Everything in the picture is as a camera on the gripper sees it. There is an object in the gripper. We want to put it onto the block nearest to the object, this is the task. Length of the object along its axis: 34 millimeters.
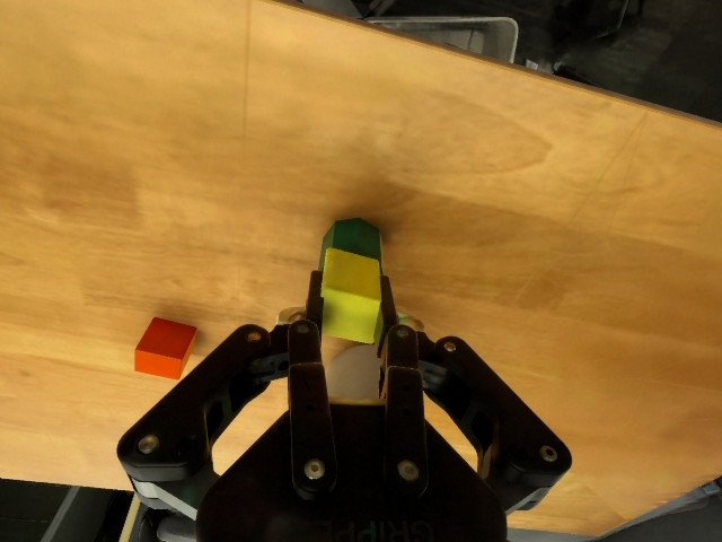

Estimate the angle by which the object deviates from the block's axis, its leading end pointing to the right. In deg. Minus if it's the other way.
-1.0
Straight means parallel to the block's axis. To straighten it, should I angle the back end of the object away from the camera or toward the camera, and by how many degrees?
Away from the camera, 3.8 degrees
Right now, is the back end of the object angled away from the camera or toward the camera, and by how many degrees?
Toward the camera, 3.8 degrees
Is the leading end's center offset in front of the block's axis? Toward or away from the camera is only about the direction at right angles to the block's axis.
yes
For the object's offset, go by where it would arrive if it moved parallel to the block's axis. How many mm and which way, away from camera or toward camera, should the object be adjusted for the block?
12 mm away from the camera.
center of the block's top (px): (351,280)
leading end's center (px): (350,274)
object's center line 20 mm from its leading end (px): (350,298)
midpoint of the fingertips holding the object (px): (348,286)
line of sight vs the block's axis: 41.0°
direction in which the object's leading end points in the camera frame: [-0.01, -0.59, 0.81]
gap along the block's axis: 9 mm
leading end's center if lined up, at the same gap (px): (351,290)
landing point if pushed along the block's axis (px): (351,264)
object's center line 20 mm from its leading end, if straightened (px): (349,300)
